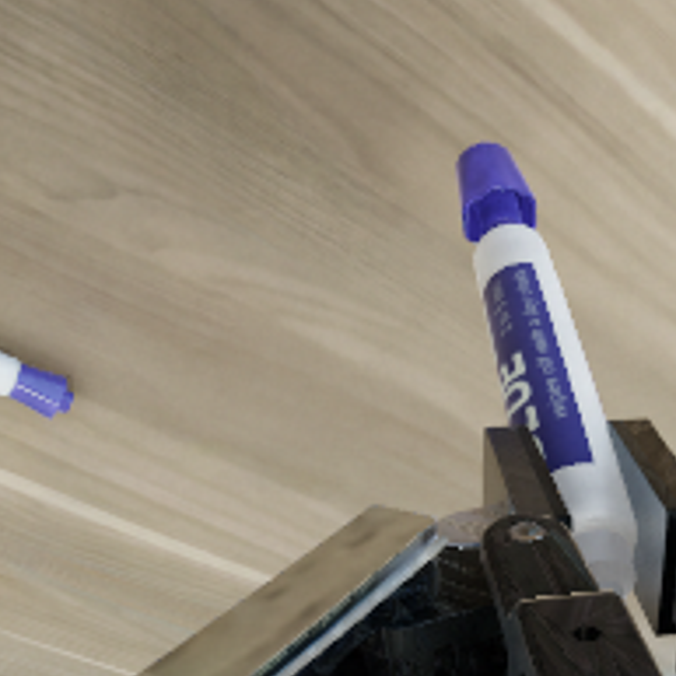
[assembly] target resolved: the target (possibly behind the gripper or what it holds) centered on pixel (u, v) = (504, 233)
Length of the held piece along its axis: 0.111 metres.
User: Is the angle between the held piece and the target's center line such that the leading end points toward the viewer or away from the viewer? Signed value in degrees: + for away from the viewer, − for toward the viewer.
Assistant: +9.4
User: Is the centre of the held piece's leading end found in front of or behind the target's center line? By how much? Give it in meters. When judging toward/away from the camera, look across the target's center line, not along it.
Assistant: 0.0003 m behind
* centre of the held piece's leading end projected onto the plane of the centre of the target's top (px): (503, 234)
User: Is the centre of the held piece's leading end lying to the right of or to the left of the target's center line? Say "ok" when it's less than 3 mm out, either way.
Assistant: ok
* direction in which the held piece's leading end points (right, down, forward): [-0.01, -0.58, 0.81]
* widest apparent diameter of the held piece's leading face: 73 px
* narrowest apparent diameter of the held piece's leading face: 62 px
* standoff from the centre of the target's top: 0.0078 m
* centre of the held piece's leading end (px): (509, 255)
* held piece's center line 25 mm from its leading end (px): (527, 316)
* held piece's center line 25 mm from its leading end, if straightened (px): (531, 330)
